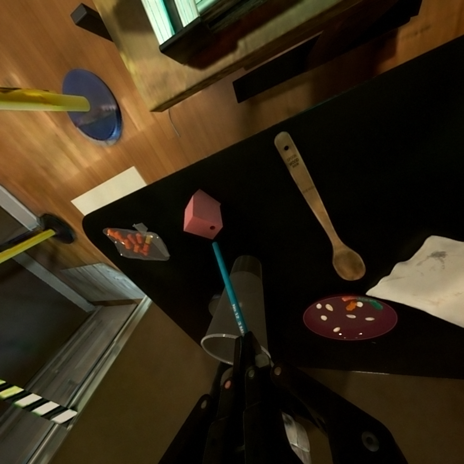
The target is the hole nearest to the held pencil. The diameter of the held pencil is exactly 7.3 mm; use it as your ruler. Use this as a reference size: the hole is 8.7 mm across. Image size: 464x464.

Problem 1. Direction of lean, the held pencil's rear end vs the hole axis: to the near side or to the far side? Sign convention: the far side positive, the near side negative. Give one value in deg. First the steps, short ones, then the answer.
If it were straight, the held pencil would be seen about 50° from end-on
It's seen about 53° from end-on
Its rear end leans 53 - 50 = 3° to the far side, so its leading end points to the near side
Answer: 3
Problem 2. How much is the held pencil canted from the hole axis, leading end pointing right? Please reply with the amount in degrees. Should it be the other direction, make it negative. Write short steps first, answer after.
Leading end at (214, 243)
50 mm back along its center line: (225, 274)
If it were straight, that would be at (217, 275)
The difference has a component of 7.3 px right
At about 0.83 px/mm, that's 7.3 / 0.83 = 8.8 mm
Its rear end leans asin(8.8 / 50) = 10° that way, so its leading end points left
Answer: -10
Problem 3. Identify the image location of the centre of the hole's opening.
(212, 227)
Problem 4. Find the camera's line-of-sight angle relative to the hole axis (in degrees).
45
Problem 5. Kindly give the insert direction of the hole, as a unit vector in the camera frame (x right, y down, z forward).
[-0.15, -0.72, 0.68]
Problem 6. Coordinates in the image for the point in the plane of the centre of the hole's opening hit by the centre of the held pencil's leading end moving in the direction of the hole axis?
(213, 228)
